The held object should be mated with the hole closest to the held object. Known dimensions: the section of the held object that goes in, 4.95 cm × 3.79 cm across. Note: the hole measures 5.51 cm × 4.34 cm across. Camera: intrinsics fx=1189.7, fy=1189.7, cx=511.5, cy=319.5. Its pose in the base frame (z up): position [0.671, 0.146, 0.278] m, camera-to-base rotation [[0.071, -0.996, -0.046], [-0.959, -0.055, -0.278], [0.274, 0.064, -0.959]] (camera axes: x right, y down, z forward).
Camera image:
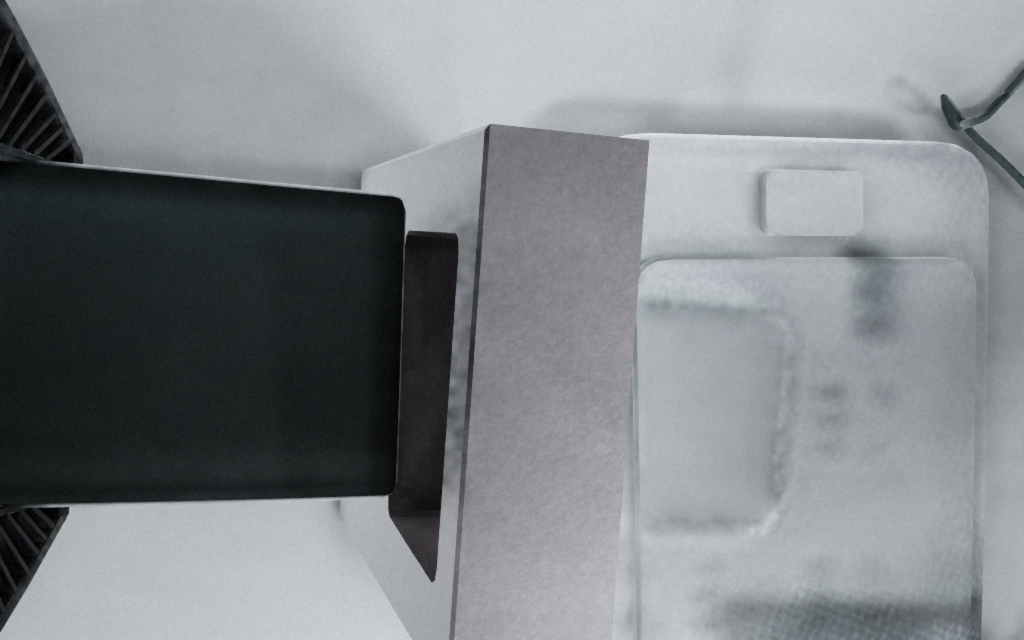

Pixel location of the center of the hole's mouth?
[419, 391]
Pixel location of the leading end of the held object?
[374, 344]
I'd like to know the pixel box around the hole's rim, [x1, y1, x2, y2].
[386, 229, 460, 586]
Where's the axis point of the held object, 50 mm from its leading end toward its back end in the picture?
[66, 334]
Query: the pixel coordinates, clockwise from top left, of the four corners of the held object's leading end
[349, 218], [411, 192], [403, 494], [342, 474]
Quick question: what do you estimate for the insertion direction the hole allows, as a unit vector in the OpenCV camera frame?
[0.96, 0.06, 0.28]
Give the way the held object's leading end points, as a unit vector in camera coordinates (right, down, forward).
[0.92, 0.04, 0.39]
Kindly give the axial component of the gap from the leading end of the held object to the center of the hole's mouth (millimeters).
7 mm
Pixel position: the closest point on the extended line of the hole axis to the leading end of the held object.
[377, 390]
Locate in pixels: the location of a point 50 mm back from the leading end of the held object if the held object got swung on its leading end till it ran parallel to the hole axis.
[66, 328]
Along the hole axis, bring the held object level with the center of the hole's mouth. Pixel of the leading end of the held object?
[414, 346]
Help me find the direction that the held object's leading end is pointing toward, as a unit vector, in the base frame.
[0.01, -0.99, -0.12]
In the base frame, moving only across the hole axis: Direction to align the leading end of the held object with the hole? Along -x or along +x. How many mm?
-x, 7 mm
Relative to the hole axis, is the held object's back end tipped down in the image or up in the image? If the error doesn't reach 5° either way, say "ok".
ok
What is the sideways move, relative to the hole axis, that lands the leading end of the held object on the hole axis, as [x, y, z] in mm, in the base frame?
[-7.2, 0.0, 6.4]
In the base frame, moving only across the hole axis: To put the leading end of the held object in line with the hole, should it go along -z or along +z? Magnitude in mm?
+z, 6 mm
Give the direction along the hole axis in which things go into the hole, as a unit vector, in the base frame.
[0.00, -1.00, 0.00]
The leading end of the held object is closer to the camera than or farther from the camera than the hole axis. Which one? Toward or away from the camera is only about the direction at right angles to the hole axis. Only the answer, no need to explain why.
farther
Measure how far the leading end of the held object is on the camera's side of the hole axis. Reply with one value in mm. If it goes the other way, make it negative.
-6
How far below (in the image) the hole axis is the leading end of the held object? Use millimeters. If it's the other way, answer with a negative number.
-8
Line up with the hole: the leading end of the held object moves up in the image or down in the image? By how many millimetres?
down, 8 mm
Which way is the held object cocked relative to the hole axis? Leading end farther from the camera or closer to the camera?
farther
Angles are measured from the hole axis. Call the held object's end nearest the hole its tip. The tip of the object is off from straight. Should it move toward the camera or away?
toward
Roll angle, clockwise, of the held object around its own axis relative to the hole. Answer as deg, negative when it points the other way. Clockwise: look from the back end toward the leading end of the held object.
-6
